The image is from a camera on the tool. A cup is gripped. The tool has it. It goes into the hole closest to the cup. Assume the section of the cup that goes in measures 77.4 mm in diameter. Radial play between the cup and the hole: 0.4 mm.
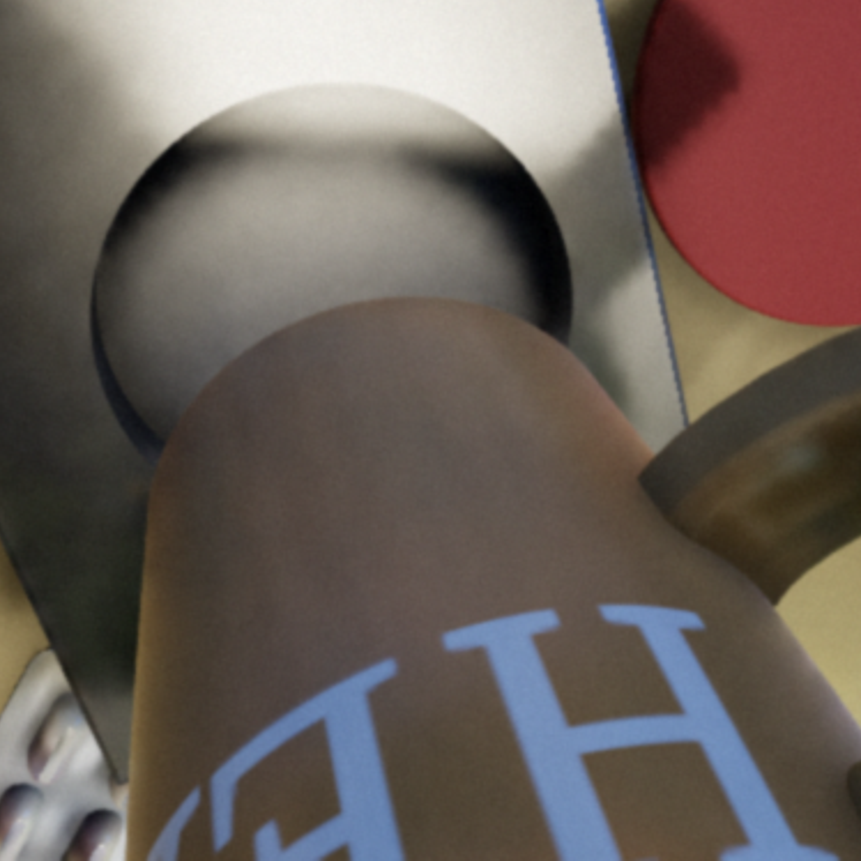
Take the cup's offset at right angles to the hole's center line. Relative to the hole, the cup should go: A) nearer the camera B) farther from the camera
A

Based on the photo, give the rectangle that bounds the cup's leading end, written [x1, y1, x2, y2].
[153, 292, 606, 662]

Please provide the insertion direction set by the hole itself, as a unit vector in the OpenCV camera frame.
[-0.16, -0.38, 0.91]

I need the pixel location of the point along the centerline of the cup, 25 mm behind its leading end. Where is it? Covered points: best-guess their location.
(419, 597)

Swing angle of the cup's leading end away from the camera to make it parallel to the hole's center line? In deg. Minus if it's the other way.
10

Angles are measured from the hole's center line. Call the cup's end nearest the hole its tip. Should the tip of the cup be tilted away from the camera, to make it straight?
Yes

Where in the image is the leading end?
(386, 492)

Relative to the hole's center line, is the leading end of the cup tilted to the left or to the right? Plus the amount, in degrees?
Left, 1°

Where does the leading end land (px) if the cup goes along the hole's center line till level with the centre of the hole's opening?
(376, 457)

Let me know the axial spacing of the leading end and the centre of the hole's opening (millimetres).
13 mm

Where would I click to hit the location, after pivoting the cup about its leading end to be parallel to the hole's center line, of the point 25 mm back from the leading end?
(410, 574)

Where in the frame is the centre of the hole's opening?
(338, 324)
